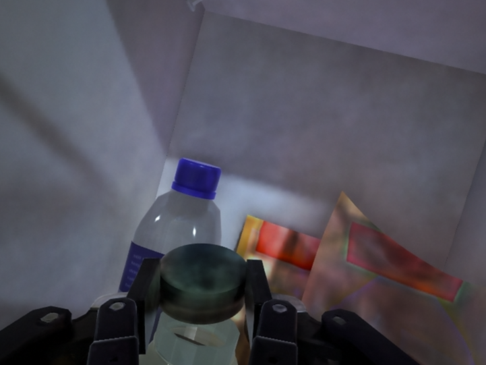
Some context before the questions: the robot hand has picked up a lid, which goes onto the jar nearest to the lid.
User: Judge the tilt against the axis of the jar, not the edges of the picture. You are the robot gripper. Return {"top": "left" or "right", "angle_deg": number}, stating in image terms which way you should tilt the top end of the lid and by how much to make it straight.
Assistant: {"top": "right", "angle_deg": 9}
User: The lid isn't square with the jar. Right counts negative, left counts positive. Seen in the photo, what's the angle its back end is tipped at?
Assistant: 9°
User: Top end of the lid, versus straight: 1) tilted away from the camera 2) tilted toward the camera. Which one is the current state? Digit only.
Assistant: 2
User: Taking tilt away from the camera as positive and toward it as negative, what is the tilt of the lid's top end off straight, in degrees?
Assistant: -13°
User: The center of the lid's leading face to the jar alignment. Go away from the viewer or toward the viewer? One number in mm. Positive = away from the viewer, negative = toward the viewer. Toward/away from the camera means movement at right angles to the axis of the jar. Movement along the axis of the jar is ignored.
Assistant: -5.5
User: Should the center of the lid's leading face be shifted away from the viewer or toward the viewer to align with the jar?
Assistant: Toward
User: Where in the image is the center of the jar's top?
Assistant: [200, 323]
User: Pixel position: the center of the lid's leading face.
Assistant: [201, 292]
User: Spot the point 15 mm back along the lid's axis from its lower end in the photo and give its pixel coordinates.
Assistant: [203, 266]
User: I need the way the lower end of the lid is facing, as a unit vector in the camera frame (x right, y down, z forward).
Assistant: [-0.10, 0.95, 0.28]
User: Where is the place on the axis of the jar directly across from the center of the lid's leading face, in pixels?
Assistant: [207, 299]
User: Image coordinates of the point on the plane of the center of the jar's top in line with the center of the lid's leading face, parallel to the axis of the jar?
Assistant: [195, 316]
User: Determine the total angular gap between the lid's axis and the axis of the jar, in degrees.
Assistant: 15 degrees
